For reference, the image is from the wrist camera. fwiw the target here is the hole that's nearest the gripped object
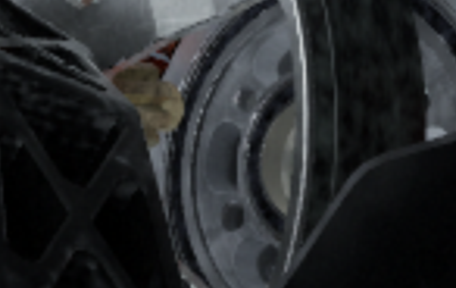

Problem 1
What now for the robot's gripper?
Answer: Tilt the gripped object's back end 11° toward the top of the picture and 3° to the far side, pivoting on its leading end. Move the gripped object 11 mm to the near side. Then guide it straight in.
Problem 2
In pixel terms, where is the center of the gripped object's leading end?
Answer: x=164, y=106
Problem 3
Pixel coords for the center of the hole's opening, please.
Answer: x=311, y=158
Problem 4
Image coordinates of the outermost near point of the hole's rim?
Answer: x=362, y=175
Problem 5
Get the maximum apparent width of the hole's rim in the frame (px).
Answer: 126
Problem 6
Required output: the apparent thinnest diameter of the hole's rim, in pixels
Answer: 101
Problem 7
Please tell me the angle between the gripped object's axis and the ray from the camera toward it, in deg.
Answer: 41
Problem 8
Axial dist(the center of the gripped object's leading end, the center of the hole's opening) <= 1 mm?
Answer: No
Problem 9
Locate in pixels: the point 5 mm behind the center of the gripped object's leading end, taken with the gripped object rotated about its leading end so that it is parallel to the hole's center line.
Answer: x=137, y=97
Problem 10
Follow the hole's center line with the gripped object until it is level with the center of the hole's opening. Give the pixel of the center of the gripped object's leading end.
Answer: x=245, y=134
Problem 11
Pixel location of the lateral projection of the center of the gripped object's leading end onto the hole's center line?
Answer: x=230, y=130
